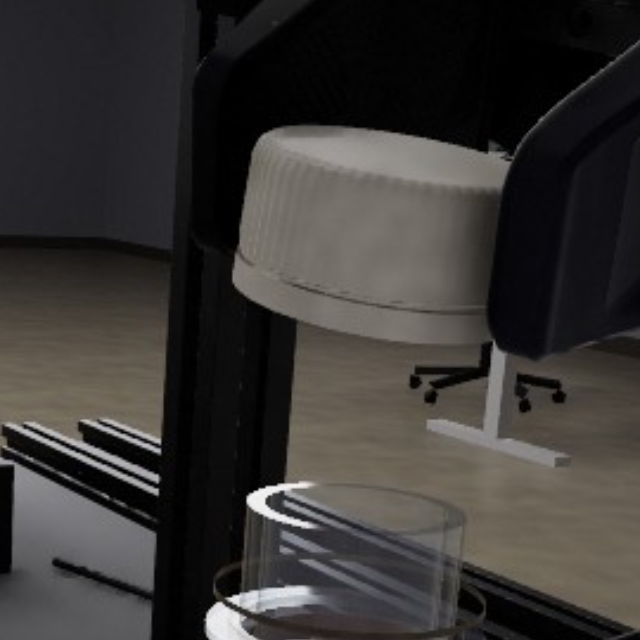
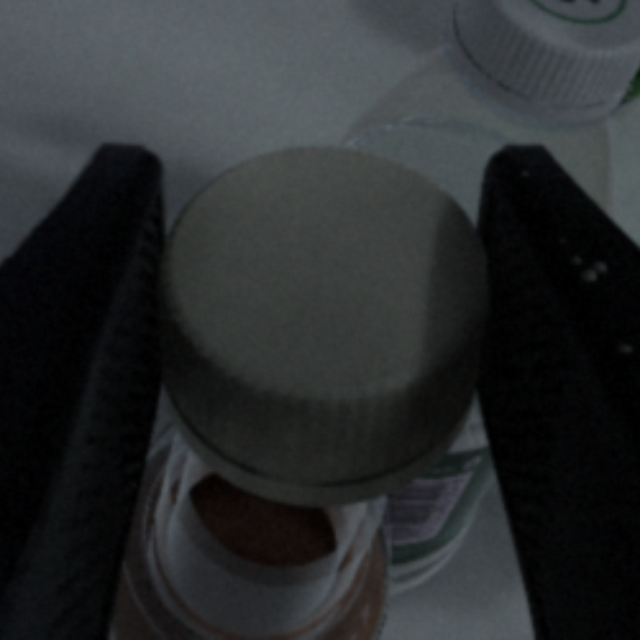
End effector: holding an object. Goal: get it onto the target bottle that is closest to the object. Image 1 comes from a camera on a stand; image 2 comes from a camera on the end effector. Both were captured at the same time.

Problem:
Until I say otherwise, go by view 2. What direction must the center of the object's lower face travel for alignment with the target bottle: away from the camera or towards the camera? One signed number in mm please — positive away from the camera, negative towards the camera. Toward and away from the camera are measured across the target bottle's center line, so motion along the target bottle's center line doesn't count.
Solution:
0
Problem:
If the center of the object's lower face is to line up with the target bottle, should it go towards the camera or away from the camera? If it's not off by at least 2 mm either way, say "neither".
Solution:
neither
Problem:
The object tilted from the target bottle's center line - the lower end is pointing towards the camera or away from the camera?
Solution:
Towards
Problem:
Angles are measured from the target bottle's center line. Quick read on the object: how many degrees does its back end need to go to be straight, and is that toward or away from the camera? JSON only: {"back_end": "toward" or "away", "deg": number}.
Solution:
{"back_end": "toward", "deg": 2}
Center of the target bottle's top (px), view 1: (356, 507)
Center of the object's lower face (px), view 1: (373, 298)
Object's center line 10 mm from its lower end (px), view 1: (390, 209)
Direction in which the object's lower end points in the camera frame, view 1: [-0.14, 0.90, 0.41]
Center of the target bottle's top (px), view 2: (279, 471)
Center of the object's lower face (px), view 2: (320, 359)
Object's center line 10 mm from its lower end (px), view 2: (323, 295)
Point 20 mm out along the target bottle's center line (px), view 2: (311, 381)
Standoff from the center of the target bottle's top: 24 mm
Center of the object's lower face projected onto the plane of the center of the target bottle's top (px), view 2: (280, 469)
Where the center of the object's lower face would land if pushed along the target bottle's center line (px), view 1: (354, 507)
